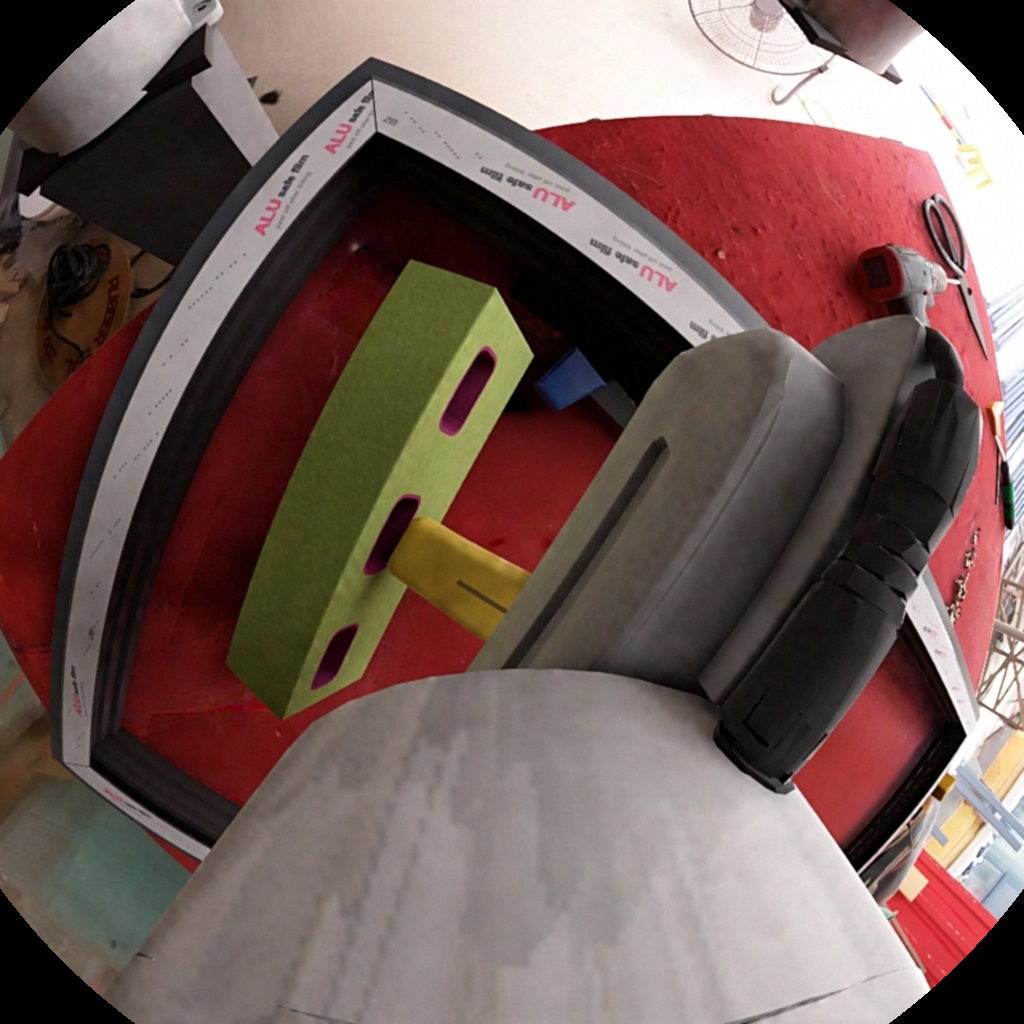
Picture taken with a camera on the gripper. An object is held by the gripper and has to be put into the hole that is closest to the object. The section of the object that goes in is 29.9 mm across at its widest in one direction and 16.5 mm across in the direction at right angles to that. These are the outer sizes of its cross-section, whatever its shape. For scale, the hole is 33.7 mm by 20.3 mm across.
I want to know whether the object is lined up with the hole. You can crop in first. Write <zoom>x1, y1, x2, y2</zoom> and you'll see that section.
<zoom>300, 430, 540, 670</zoom>
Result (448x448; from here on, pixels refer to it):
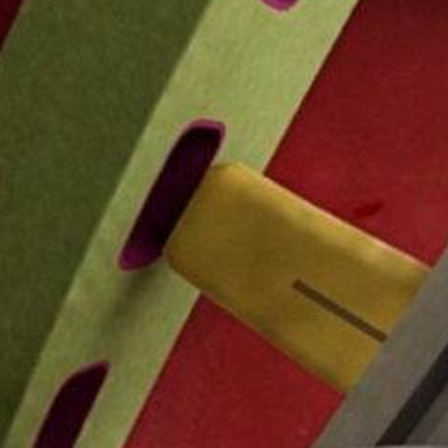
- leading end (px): (191, 206)
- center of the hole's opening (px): (172, 196)
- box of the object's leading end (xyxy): [160, 159, 222, 255]
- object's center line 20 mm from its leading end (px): (269, 257)
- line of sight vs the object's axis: 79 degrees
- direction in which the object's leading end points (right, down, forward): [-0.85, -0.53, 0.02]
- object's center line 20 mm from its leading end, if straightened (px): (265, 256)
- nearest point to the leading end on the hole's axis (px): (186, 206)
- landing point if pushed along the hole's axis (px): (177, 197)
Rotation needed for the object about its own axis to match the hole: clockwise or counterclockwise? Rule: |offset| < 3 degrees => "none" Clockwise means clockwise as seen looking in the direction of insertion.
counterclockwise
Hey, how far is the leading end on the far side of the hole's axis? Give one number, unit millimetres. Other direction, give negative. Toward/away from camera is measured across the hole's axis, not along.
3
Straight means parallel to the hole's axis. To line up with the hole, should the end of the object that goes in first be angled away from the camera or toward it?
away
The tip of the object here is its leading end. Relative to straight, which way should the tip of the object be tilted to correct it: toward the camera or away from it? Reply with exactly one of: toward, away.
away
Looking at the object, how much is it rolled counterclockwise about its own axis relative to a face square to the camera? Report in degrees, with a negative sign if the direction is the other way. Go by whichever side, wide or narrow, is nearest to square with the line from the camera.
11
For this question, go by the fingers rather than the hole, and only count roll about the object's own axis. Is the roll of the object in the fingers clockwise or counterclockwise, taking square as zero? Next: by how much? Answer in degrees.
8 degrees clockwise
